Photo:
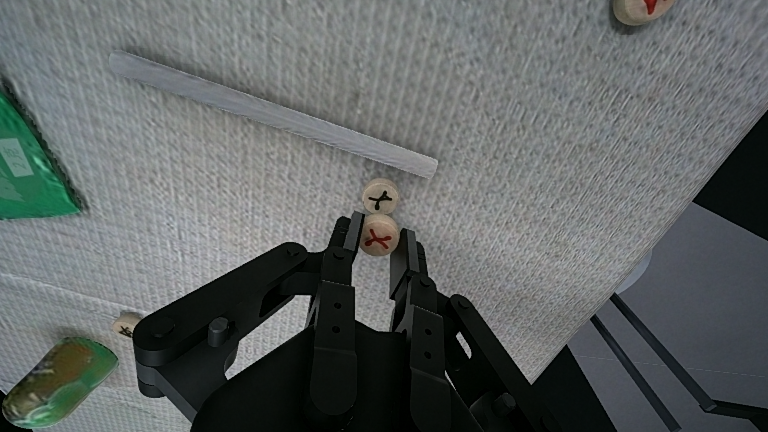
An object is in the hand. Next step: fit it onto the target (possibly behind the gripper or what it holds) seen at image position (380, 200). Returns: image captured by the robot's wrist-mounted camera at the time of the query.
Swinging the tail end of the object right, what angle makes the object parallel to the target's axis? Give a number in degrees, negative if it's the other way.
-1

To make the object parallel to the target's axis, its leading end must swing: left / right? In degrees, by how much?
right, 1°

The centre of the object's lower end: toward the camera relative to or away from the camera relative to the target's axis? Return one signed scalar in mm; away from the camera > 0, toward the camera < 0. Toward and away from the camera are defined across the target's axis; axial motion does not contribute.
8.5
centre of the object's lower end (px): (378, 230)
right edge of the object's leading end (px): (398, 232)
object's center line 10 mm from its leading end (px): (377, 239)
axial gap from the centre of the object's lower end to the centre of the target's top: 23.2 mm
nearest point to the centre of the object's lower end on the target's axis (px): (378, 218)
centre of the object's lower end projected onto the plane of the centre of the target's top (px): (380, 211)
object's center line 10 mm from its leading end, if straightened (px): (377, 240)
